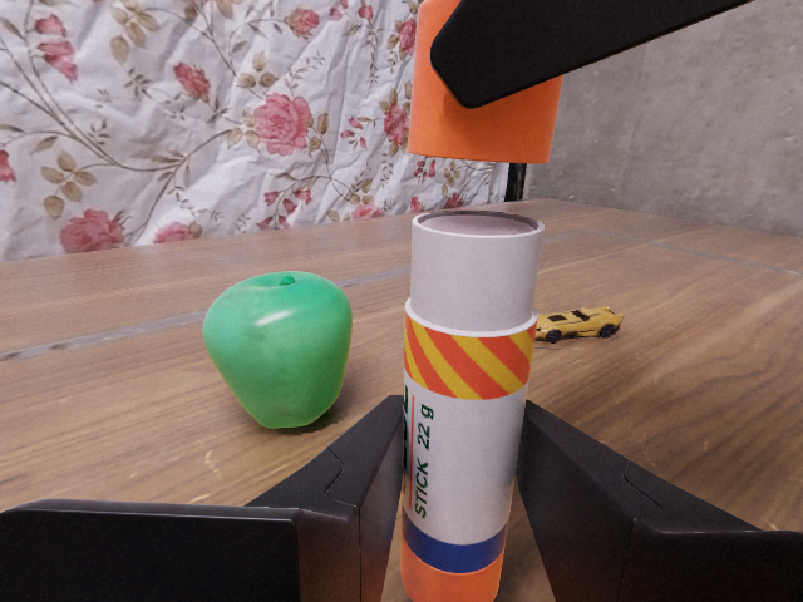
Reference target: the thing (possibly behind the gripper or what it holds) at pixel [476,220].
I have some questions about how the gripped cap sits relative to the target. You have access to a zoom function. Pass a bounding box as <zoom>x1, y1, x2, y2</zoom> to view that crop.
<zoom>350, 60, 560, 270</zoom>
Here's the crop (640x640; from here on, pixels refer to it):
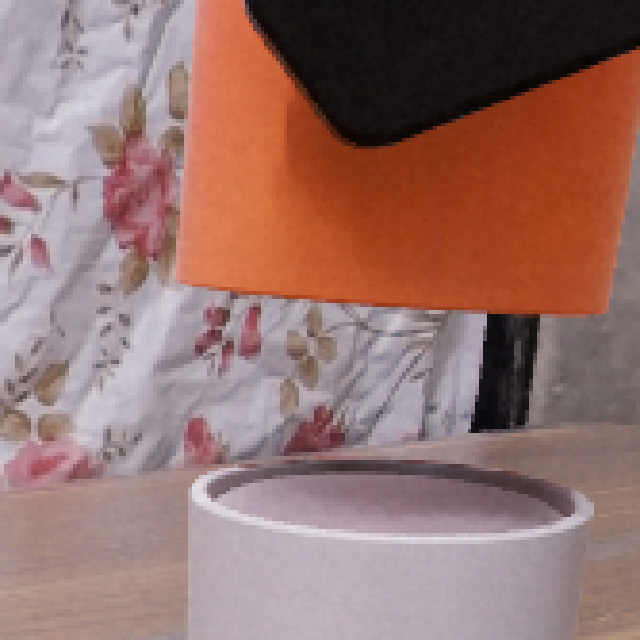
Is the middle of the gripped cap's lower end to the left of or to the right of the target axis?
left
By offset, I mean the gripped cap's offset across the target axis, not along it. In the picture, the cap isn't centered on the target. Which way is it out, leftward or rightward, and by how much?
Leftward, 1.0 mm
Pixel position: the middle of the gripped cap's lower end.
(386, 296)
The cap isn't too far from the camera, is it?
Yes, it is.
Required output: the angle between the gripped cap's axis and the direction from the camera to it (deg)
88 deg
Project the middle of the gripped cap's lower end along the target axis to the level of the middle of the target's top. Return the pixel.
(373, 468)
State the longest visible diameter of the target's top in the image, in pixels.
401 px
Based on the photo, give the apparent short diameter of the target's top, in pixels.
78 px
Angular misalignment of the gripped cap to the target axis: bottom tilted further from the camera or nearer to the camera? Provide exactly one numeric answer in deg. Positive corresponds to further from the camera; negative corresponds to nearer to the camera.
-1
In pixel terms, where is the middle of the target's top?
(387, 491)
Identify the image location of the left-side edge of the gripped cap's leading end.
(177, 281)
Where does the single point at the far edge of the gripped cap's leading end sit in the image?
(388, 288)
